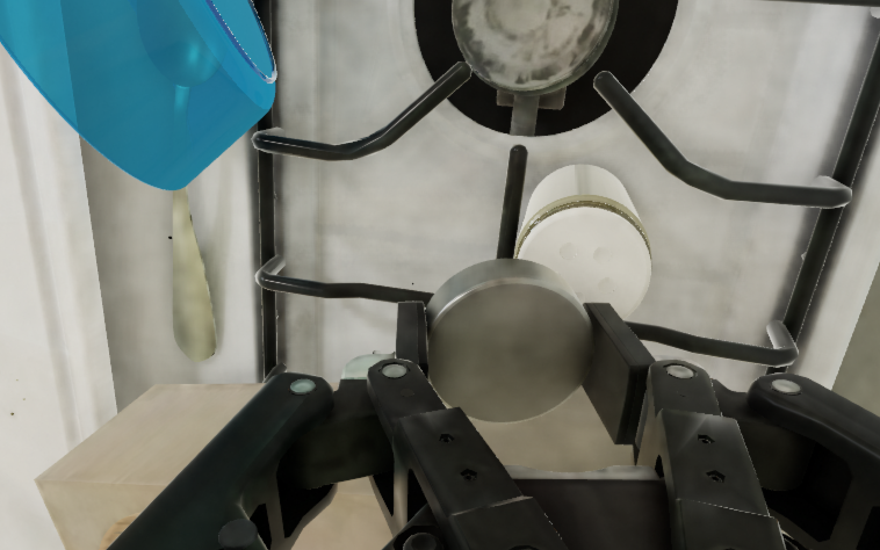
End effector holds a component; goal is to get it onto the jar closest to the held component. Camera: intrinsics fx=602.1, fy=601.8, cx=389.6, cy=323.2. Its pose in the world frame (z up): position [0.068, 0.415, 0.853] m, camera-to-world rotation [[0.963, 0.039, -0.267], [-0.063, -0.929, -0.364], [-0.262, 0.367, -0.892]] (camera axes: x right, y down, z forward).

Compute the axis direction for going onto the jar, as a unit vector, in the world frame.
[0.00, 0.00, -1.00]
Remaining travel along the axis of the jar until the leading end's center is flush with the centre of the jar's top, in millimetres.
28.0 mm
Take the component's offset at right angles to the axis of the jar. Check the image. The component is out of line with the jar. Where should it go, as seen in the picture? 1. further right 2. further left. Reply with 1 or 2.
1
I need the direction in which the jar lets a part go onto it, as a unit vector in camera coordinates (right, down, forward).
[0.26, -0.37, 0.89]
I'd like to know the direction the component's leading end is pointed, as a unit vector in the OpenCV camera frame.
[0.01, -0.49, 0.87]
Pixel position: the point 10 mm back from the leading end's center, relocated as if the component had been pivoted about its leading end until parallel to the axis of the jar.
(496, 346)
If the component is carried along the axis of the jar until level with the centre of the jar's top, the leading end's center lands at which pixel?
(509, 298)
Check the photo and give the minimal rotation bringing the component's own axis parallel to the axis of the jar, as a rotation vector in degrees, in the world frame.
[-8, -14, 0]
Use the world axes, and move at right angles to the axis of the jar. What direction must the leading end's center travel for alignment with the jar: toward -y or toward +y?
+y
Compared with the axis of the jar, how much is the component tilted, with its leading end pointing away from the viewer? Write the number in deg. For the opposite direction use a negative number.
-7
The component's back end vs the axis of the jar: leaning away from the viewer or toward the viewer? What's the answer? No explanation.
Away
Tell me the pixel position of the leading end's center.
(500, 331)
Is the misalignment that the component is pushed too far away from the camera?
Yes
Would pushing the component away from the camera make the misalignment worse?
Yes
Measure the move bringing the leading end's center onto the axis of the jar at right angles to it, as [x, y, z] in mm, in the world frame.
[21.5, 8.4, 0.0]
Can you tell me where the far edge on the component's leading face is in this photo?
(493, 397)
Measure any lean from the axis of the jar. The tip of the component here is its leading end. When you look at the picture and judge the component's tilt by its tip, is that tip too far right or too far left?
The tip is too far left.
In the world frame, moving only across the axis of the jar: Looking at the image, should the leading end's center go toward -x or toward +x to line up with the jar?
+x
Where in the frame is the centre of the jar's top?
(581, 274)
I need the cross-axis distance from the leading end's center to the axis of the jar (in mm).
23.1 mm
